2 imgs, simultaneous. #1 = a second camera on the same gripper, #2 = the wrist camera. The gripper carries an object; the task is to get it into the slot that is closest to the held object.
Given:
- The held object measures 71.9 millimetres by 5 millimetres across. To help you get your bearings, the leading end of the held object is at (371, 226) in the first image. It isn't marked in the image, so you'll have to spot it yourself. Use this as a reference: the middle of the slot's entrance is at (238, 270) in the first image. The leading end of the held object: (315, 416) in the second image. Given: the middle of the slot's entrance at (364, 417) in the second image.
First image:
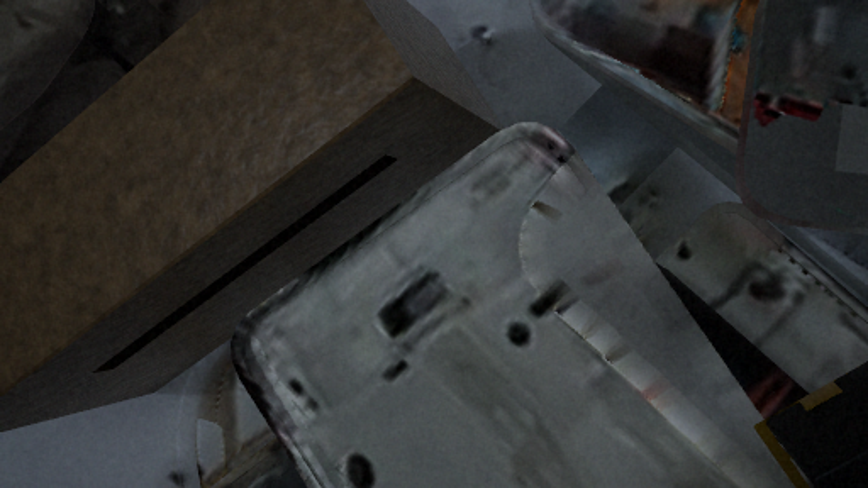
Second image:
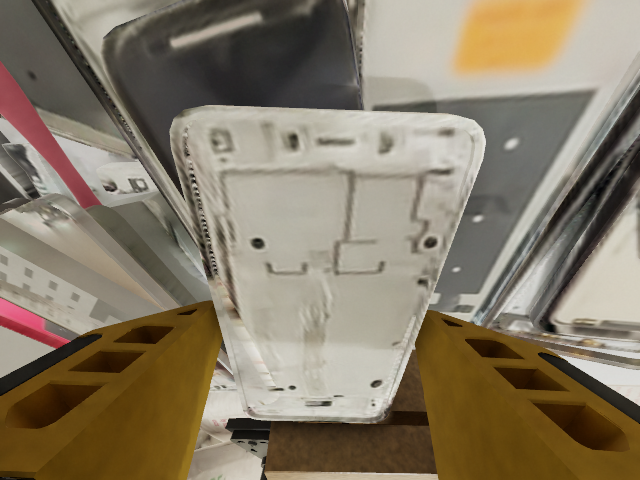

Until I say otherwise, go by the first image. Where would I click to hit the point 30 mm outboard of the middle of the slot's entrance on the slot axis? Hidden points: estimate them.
(318, 409)

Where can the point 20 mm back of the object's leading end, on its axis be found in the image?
(435, 322)

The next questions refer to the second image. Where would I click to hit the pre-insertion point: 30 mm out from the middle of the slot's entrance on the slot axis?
(373, 394)

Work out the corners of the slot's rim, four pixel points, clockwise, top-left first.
(299, 408), (428, 411), (432, 425), (298, 423)

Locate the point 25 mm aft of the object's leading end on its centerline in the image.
(316, 391)

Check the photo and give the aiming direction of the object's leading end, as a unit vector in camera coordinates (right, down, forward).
[-0.03, 0.85, 0.53]

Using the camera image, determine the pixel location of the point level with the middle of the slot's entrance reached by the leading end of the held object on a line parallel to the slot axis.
(315, 422)

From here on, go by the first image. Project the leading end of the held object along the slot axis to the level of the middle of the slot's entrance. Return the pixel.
(346, 185)

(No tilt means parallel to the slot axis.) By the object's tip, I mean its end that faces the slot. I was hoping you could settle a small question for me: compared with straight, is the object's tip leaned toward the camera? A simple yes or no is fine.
Yes

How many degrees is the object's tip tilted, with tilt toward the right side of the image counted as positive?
-2°

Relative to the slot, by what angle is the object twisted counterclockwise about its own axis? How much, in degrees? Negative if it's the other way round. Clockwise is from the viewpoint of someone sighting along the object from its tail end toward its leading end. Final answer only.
0

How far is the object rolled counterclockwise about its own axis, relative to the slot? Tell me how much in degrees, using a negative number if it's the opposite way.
0

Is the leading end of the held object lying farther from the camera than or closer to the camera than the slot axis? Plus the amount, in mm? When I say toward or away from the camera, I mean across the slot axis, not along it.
13 mm closer

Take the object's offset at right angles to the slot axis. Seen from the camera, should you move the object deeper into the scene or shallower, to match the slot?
Deeper

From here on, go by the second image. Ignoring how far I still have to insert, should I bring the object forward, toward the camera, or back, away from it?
I should bring it back.

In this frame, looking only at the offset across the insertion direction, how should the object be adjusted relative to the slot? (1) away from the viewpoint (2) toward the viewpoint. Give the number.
1
